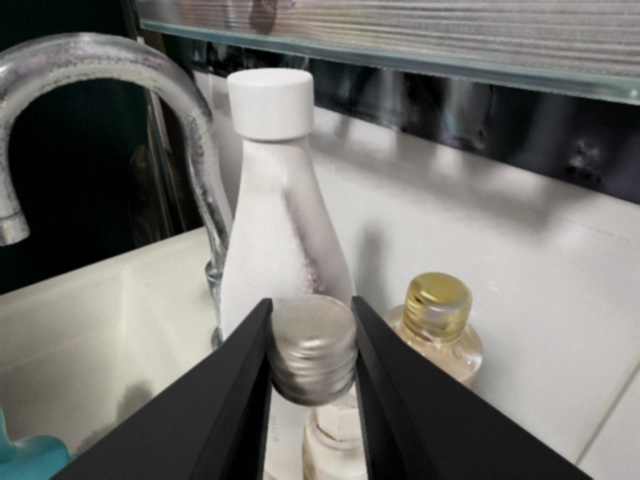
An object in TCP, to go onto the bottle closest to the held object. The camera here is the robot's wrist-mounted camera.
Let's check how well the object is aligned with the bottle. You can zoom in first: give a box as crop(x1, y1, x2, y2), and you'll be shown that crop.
crop(170, 230, 420, 480)
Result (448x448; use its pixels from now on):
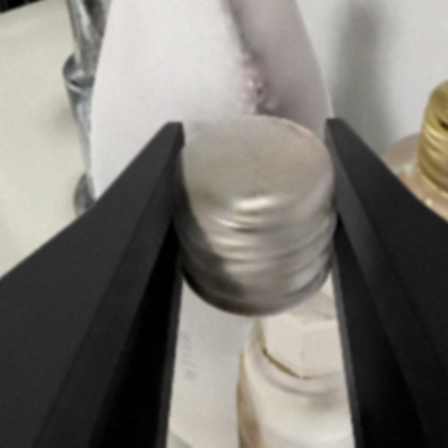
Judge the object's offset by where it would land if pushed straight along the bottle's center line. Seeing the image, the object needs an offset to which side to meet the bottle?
The right
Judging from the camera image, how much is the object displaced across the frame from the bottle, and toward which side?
10 mm toward the left
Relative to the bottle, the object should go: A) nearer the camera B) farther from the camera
B
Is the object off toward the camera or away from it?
toward
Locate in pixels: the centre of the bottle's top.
(312, 281)
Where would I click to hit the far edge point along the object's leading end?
(259, 189)
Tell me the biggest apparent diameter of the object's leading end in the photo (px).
156
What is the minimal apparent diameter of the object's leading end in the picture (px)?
129
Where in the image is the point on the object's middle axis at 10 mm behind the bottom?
(255, 206)
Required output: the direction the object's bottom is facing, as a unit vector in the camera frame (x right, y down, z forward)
[-0.02, 0.85, 0.53]
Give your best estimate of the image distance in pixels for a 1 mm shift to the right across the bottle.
5.2
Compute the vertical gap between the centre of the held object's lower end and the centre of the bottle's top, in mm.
19
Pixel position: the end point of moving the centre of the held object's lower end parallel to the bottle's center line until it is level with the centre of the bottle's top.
(256, 313)
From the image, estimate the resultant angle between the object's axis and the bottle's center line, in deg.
2
